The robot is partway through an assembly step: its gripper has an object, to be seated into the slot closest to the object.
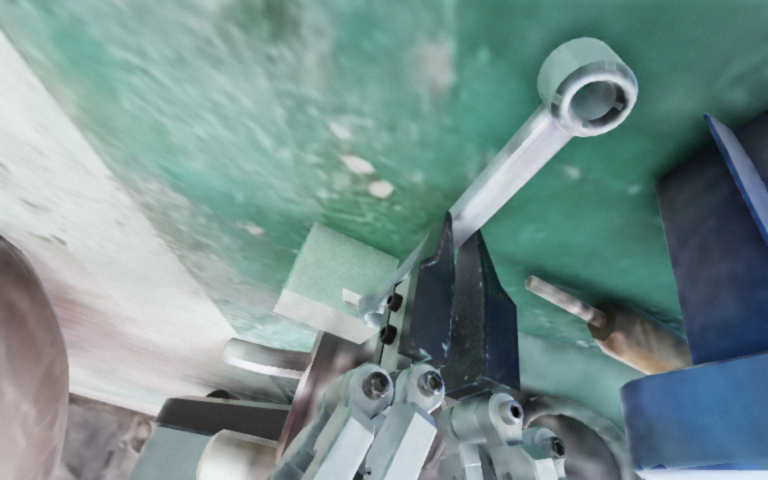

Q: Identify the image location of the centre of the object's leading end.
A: (369, 322)

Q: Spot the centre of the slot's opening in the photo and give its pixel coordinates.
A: (358, 302)

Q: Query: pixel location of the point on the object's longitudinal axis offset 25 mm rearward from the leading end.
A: (393, 296)

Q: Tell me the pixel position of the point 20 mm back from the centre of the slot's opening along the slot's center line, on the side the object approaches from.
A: (372, 289)

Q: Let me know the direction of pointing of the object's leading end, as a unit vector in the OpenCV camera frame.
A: [-0.46, 0.60, 0.65]

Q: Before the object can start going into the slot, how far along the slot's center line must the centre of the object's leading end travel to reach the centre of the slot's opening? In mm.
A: 13.5 mm

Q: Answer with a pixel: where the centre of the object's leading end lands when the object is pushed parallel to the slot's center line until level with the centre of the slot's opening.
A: (359, 329)

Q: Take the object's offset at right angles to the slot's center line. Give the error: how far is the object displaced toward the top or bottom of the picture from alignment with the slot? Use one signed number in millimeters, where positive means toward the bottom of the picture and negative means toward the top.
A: +14.8 mm

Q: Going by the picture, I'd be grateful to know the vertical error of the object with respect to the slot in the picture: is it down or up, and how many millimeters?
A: Down, 14.8 mm

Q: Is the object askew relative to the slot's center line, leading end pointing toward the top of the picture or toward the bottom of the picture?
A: down

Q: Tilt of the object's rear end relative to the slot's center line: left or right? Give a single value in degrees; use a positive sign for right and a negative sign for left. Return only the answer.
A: 4

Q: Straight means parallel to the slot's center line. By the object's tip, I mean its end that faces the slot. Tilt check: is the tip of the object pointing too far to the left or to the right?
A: left

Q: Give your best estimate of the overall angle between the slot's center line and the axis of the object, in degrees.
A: 11
